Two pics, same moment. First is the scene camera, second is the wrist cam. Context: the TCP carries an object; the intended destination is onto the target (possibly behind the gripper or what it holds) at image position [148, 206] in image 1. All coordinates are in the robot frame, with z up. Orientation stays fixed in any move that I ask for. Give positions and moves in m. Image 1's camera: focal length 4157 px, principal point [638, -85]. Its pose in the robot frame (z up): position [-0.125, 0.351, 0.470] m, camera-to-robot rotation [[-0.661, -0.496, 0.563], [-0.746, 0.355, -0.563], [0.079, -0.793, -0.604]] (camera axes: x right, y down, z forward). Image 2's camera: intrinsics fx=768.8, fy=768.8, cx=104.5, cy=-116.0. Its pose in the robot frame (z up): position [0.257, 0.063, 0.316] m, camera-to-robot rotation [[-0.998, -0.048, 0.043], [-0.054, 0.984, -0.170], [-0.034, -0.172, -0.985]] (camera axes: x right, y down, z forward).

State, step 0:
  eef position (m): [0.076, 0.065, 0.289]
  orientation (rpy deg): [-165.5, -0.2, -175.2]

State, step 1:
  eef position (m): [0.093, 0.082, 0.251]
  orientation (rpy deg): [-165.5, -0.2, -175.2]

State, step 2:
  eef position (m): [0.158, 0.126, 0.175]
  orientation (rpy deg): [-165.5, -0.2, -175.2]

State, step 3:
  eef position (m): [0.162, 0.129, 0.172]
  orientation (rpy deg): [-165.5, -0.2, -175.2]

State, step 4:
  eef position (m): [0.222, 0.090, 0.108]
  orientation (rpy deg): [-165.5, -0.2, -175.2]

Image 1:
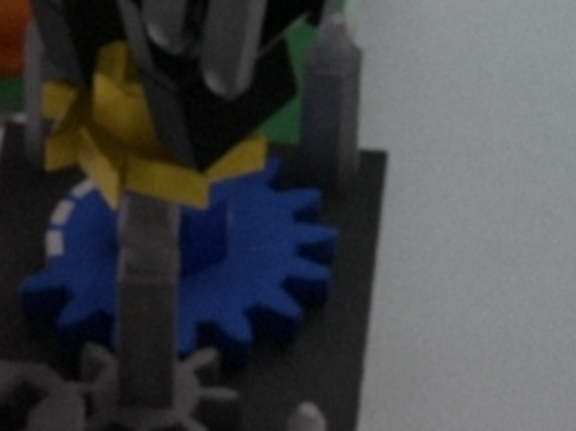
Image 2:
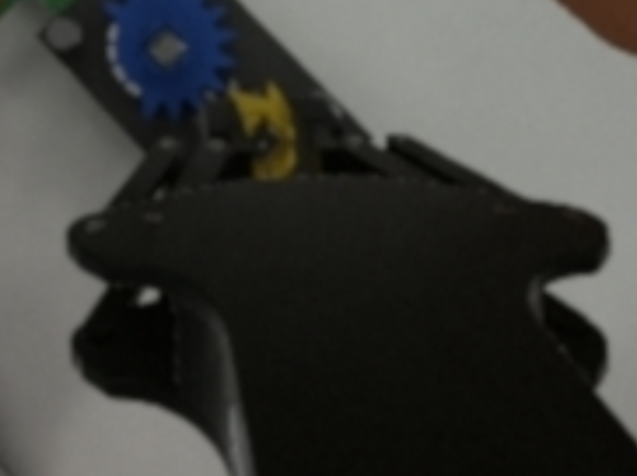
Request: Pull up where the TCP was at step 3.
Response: [0.162, 0.129, 0.172]
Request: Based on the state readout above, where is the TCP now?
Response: [0.222, 0.090, 0.108]
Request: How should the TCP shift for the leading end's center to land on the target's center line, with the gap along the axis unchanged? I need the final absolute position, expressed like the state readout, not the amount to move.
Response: [0.222, 0.090, 0.108]
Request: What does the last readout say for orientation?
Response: [-165.5, -0.2, -175.2]
